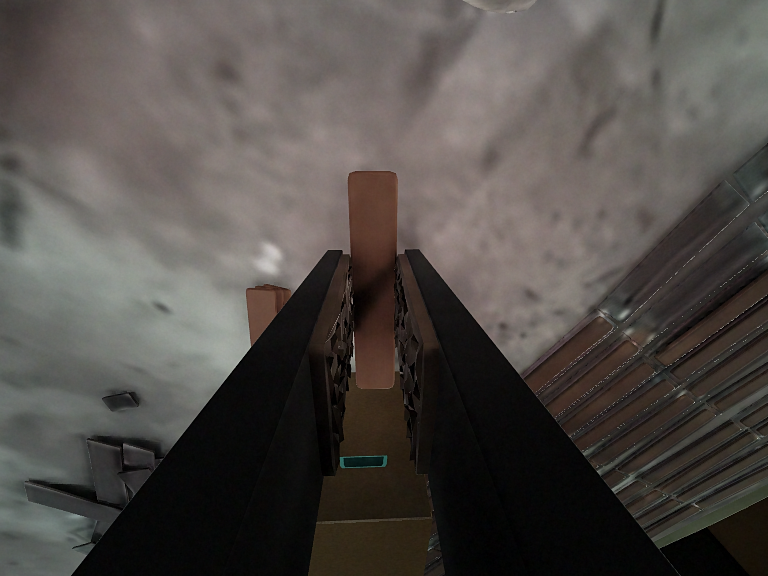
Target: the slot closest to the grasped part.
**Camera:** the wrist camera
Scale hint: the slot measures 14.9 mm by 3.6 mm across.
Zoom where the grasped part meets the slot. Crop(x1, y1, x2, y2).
crop(210, 256, 530, 576)
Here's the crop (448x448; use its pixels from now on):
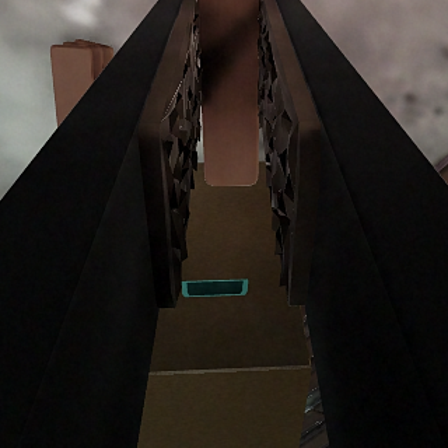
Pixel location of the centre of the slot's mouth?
[215, 288]
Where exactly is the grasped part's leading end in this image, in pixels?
[231, 186]
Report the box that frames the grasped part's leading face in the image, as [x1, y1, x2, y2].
[205, 184, 256, 187]
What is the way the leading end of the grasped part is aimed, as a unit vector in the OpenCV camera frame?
[0.00, 0.93, 0.37]
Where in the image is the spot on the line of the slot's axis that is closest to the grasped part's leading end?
[213, 193]
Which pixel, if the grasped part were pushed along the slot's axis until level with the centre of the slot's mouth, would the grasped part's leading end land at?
[230, 279]
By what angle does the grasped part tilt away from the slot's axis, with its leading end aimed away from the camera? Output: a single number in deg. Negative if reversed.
-4
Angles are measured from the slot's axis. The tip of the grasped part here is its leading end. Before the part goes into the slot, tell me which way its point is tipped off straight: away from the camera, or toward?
Toward
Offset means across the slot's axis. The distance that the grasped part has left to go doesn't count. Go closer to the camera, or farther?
Closer.
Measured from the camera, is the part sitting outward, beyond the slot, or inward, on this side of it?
Outward
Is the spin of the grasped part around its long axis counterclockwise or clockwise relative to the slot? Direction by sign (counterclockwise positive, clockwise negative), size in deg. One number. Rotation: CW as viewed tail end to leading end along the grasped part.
-2
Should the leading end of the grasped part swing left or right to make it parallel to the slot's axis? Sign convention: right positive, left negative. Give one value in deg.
-1
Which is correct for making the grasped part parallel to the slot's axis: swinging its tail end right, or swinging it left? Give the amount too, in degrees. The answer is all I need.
Right, 1 degree
